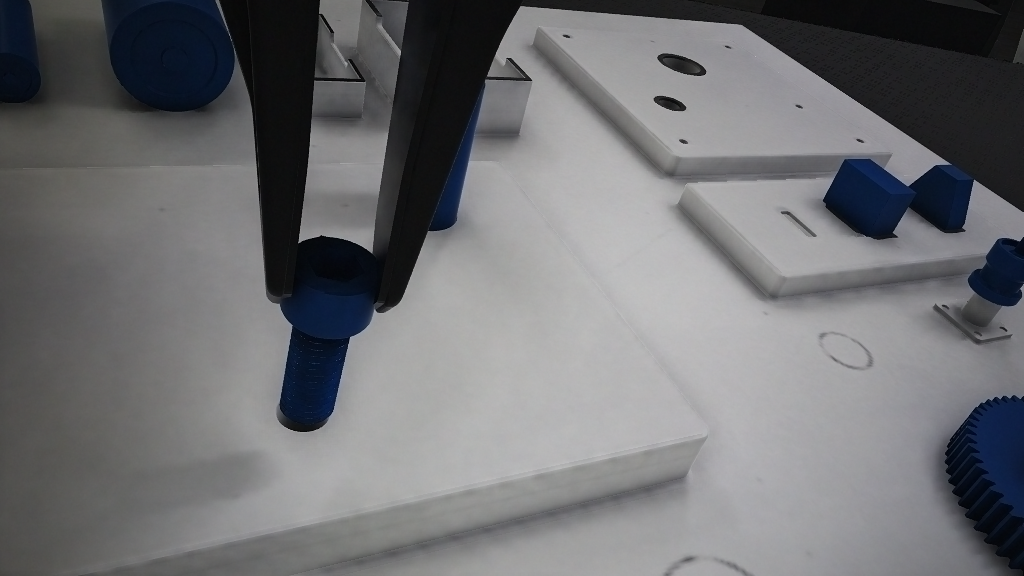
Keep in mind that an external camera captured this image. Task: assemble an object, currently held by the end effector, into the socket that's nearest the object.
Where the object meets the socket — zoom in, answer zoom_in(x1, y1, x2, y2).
zoom_in(80, 186, 470, 576)
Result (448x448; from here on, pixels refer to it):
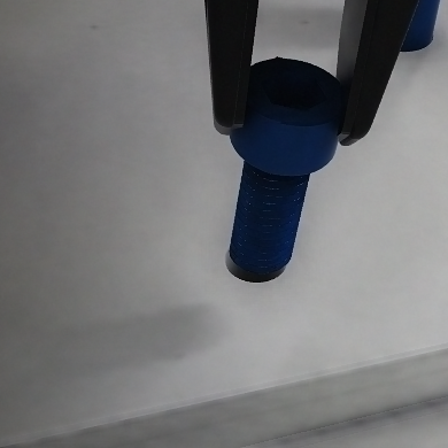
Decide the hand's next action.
Tilt the object's tail end 4° left, pivoting on its leading end. Move the object 0.010 m to the far side. Then guide it straight in.
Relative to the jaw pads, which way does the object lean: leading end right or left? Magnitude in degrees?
left, 2°
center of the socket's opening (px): [256, 258]
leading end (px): [260, 252]
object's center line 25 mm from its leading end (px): [291, 110]
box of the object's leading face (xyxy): [228, 230, 291, 276]
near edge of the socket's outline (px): [254, 281]
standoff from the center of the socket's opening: 0.012 m
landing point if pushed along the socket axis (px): [253, 313]
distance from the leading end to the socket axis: 0.010 m
